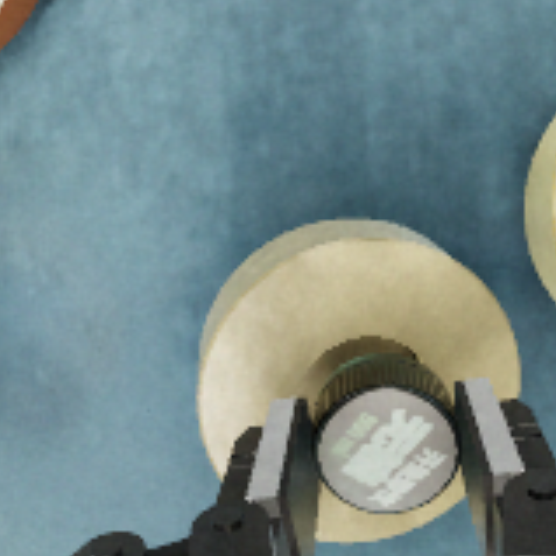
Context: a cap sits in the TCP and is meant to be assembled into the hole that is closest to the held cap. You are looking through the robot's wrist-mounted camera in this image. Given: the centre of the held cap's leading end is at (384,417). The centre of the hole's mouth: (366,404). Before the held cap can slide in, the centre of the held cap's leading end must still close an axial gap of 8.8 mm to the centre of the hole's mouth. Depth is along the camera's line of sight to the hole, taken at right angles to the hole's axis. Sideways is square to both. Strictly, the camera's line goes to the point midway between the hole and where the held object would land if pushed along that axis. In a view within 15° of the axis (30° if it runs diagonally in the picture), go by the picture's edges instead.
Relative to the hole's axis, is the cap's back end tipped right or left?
Left
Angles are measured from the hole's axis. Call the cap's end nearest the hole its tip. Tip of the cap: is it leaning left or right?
Right.
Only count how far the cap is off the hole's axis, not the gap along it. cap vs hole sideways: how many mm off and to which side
2 mm, right
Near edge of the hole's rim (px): (334,346)
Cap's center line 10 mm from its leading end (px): (385,439)
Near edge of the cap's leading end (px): (353,358)
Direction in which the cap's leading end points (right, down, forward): [-0.08, -0.41, 0.91]
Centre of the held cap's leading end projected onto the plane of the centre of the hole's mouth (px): (375,401)
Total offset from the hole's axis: 2 mm
